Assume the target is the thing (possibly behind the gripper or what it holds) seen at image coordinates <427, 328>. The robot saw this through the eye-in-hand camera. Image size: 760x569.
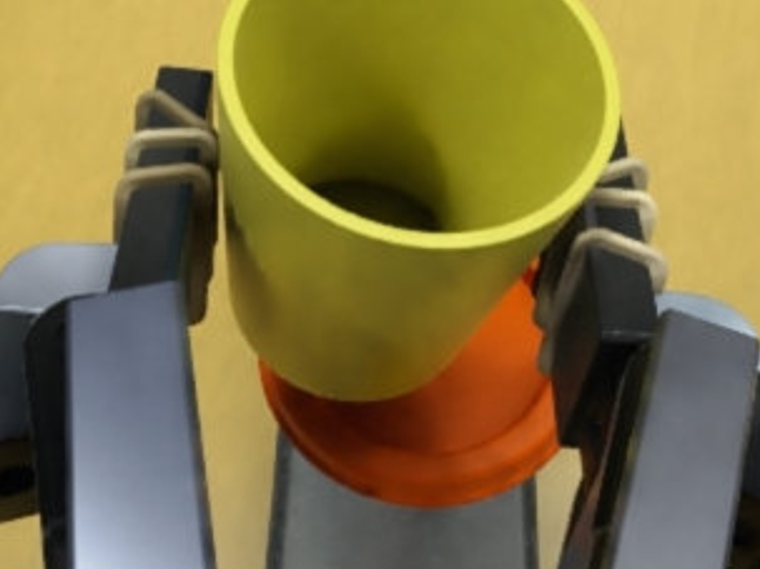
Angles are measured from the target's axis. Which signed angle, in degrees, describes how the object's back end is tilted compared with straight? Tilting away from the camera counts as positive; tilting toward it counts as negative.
-2°
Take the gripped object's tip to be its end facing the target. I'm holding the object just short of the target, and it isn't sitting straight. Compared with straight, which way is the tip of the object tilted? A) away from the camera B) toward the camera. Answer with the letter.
A
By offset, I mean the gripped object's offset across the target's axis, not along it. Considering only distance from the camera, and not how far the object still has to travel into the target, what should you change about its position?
Move it closer to the camera
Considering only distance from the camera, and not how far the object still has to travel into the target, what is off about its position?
It is too far from the camera
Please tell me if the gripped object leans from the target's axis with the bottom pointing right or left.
Left
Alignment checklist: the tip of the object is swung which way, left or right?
left
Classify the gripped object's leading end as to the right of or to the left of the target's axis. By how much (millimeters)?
11.2 mm left
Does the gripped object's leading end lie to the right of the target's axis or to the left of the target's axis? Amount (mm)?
11.2 mm left
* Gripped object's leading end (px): (352, 285)
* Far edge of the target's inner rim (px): (425, 218)
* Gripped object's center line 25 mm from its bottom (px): (380, 199)
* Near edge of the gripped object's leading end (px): (349, 404)
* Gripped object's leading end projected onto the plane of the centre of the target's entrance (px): (354, 321)
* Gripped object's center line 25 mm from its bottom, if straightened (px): (348, 190)
